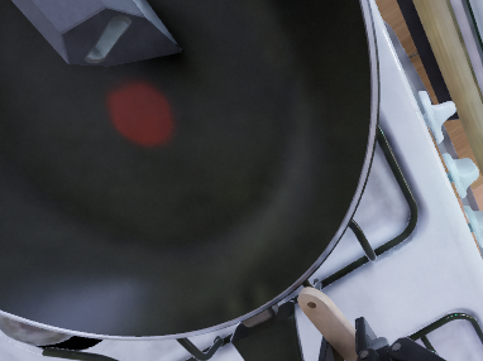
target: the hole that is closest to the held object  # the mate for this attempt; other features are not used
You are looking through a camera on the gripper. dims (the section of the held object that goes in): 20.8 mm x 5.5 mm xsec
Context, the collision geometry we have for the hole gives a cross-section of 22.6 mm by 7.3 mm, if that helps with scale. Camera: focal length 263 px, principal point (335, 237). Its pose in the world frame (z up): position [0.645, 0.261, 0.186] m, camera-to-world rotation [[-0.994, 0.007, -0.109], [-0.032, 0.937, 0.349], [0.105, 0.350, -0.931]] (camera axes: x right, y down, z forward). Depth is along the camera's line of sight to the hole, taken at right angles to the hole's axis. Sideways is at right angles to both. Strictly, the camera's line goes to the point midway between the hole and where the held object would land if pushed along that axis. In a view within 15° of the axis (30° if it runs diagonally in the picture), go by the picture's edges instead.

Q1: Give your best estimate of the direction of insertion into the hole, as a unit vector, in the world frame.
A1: [0.56, -0.83, 0.00]
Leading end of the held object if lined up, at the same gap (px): (308, 287)

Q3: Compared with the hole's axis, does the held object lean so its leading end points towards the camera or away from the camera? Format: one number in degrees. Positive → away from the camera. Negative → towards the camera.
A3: -3

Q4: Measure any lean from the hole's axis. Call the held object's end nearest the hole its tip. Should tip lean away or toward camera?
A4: away
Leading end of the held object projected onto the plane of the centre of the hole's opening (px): (100, 44)
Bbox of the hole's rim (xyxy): [89, 20, 126, 59]

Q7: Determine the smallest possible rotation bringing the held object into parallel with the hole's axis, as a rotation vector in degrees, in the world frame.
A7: [3, 2, 1]
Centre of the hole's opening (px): (107, 40)

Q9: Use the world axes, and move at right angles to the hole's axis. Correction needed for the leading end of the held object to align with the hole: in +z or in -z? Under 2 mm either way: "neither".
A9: neither

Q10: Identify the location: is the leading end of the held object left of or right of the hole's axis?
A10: Left

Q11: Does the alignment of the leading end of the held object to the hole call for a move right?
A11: Yes
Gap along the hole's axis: 143.9 mm

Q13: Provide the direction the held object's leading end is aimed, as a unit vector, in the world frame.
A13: [0.55, -0.83, 0.06]
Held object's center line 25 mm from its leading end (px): (326, 317)
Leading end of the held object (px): (303, 290)
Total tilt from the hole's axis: 3°
